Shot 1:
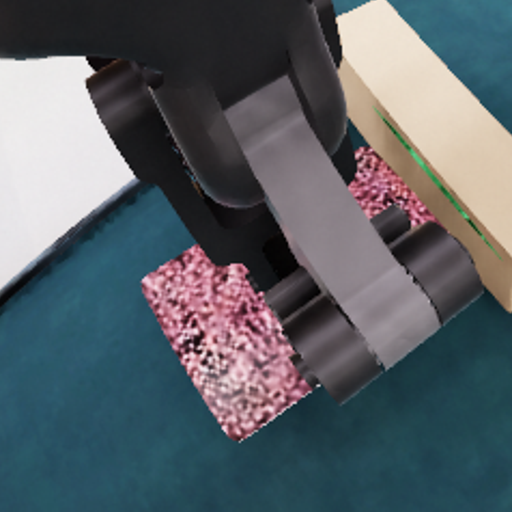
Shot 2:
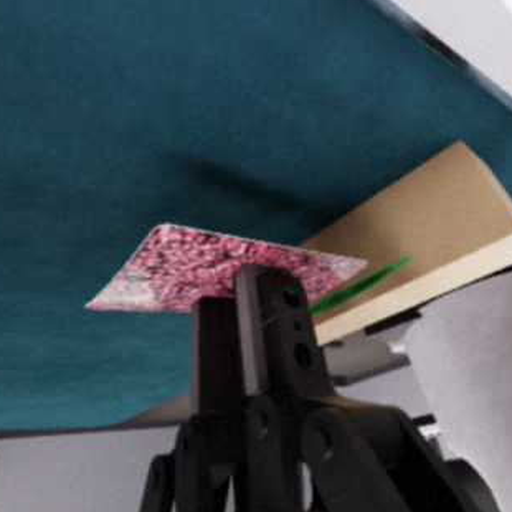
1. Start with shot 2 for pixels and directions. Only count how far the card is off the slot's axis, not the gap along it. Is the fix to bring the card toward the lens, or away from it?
Toward the lens, 5 mm.
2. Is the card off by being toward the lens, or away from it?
Away from the lens, 5 mm.
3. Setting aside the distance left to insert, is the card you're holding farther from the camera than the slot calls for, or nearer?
Farther
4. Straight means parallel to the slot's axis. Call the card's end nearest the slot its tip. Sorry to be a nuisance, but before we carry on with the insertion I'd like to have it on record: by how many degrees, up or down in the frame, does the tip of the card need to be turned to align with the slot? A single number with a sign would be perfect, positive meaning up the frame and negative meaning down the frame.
-6°
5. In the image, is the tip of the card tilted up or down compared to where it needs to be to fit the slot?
up
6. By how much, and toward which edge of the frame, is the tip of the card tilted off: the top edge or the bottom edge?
6° toward the top edge
